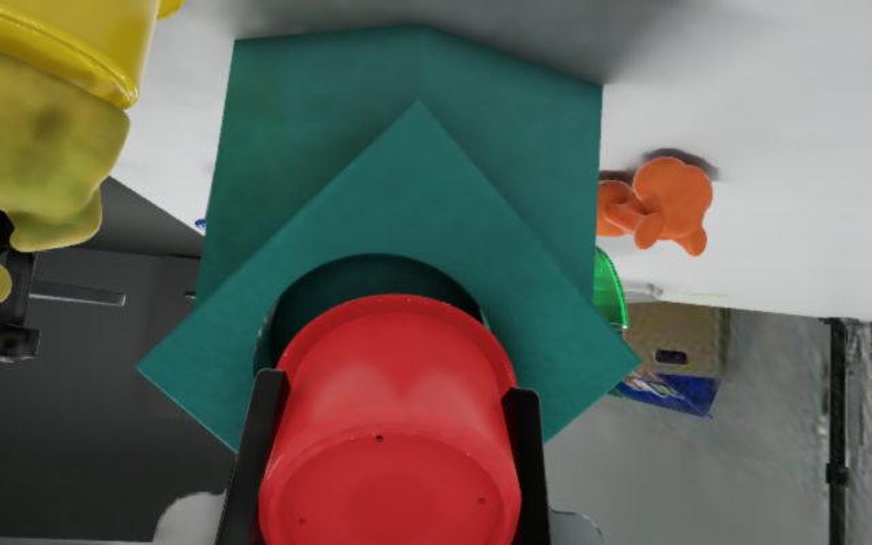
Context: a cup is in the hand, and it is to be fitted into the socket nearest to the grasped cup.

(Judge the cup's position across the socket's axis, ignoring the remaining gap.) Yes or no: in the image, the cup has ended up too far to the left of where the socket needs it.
No

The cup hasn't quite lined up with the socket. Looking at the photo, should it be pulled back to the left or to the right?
It should be pulled back to the left.

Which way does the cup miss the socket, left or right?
right

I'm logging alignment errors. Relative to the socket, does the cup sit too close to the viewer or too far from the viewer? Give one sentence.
It sits too far from the viewer.

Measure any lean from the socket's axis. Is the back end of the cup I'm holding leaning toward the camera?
No.

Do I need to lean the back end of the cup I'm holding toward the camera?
Yes.
